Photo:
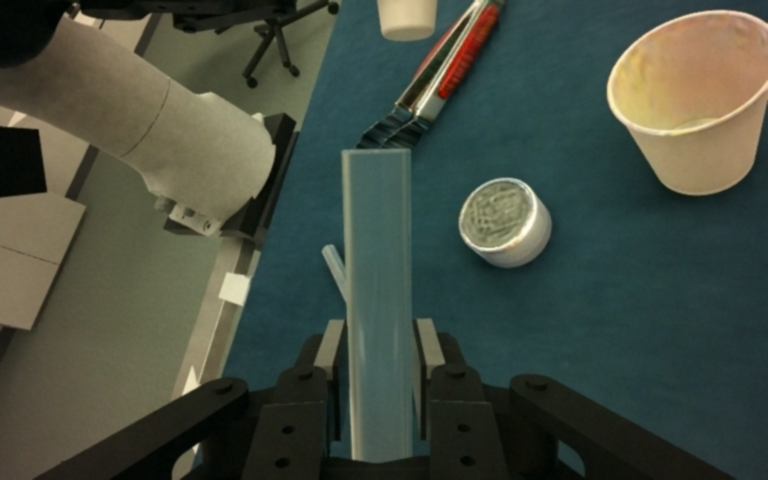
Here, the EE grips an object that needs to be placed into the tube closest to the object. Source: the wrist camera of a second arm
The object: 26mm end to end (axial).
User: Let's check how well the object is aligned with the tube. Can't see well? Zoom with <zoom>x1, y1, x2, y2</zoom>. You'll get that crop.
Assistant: <zoom>310, 0, 530, 220</zoom>
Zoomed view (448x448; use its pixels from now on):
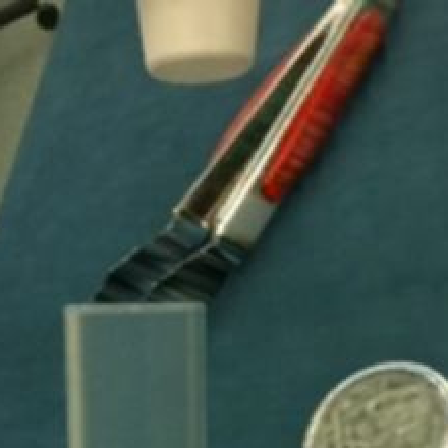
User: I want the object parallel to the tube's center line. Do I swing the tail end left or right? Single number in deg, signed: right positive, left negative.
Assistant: 0.9
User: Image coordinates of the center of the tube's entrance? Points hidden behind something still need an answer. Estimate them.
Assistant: [134, 303]
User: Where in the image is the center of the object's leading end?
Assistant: [199, 71]
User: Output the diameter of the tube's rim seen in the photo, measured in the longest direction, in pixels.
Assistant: 125 px
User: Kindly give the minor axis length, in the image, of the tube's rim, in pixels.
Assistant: 0 px
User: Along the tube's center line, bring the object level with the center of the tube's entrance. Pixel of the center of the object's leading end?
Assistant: [201, 302]
